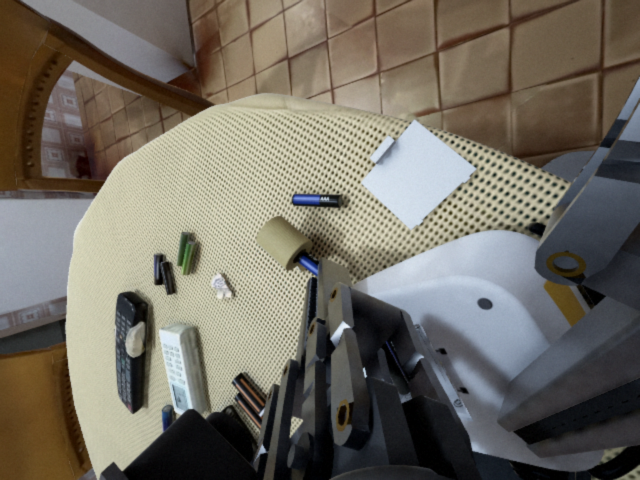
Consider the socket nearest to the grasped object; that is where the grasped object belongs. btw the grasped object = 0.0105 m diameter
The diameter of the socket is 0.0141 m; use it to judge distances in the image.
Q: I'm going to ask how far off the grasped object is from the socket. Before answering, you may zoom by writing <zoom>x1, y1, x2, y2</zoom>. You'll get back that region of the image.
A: <zoom>240, 210, 340, 310</zoom>
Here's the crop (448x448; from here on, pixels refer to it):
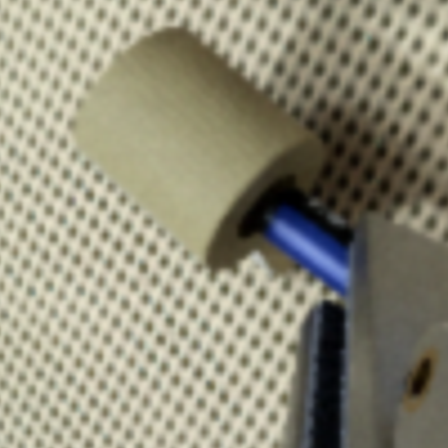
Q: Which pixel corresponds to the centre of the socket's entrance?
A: [267, 206]
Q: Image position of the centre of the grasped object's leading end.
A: [277, 209]
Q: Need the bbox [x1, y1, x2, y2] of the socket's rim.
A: [237, 173, 296, 239]
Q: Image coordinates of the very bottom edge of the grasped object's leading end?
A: [258, 234]
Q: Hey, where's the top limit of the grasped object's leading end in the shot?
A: [295, 184]
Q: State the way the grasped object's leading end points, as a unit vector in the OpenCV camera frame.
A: [-0.78, -0.54, 0.32]
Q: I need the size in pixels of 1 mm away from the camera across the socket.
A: 1.8
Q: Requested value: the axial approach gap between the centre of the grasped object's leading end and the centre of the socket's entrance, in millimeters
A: 2 mm
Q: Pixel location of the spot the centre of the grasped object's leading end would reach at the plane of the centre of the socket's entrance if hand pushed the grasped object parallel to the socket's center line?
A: [270, 203]
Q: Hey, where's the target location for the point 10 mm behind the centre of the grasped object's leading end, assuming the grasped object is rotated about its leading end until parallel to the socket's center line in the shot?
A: [319, 246]
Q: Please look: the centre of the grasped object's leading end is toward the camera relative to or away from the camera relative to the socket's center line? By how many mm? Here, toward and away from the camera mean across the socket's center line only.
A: Hard to tell from this view: somewhere between 3 mm toward and 8 mm away. I'd look again from closer, or from another side.
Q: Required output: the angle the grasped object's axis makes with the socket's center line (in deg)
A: 5°
